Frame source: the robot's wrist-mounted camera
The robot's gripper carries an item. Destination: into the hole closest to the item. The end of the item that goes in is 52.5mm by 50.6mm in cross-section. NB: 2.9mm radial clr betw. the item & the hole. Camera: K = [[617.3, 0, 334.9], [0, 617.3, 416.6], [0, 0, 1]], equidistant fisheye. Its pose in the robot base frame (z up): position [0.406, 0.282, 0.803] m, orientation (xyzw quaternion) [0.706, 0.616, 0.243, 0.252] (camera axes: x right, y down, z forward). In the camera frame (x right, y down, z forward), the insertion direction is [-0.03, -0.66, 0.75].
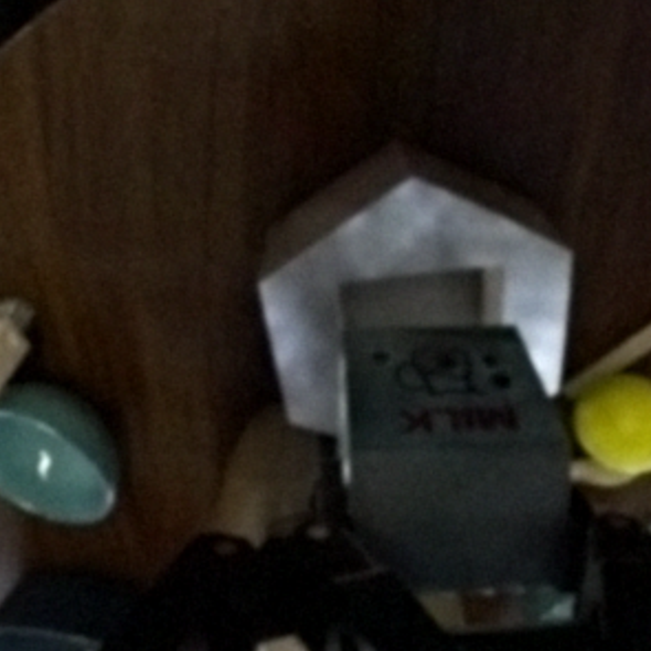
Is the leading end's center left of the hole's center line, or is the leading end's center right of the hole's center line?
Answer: Left
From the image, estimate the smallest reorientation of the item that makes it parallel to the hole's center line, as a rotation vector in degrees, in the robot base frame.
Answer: [0, 1, 0]
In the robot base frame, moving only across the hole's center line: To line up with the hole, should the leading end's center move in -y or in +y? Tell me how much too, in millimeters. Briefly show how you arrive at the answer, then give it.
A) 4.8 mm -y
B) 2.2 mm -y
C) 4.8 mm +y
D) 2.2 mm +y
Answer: Move right ≈ 4.1 mm, along [-0.15, 0.99, 0.00]
Move away from the camera ≈ 4.8 mm, along [0.99, 0.15, 0.00]
y: 4.1 × 0.99 + 4.8 × 0.15 = 4.8 mm
Final answer: C
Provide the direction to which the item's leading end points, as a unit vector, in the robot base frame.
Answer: [0.01, 0.00, -1.00]
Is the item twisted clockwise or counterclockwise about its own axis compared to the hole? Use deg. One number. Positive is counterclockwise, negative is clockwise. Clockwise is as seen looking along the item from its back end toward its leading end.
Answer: -7
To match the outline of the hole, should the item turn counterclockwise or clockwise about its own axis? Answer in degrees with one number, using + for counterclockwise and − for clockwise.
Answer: 7
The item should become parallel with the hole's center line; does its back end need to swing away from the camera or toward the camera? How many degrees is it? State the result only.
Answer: Away, 1°
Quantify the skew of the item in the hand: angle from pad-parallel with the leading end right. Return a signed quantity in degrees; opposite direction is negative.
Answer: 0
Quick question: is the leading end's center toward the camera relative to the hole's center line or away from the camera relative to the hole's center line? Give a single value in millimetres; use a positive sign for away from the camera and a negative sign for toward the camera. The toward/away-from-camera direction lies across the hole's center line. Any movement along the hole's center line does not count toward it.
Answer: -4.8
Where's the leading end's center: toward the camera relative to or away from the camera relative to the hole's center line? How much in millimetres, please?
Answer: Toward, 4.8 mm
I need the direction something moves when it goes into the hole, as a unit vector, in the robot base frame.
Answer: [0.00, 0.00, -1.00]
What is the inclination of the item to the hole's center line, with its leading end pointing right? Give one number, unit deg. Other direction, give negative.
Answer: 0
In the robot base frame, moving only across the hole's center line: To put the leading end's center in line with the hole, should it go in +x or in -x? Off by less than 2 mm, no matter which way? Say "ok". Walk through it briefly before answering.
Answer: Move right ≈ 4.1 mm, along [-0.15, 0.99, 0.00]
Move away from the camera ≈ 4.8 mm, along [0.99, 0.15, 0.00]
x: 4.1 × -0.15 + 4.8 × 0.99 = 4.1 mm
Final answer: +x
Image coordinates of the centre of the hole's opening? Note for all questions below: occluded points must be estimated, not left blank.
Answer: (423, 342)
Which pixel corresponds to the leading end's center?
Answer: (422, 390)
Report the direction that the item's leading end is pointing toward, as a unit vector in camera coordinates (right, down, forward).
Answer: [-0.03, -0.65, 0.76]
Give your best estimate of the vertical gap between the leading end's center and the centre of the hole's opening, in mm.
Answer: 31.9 mm
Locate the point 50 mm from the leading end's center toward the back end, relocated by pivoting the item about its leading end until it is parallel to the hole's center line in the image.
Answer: (449, 514)
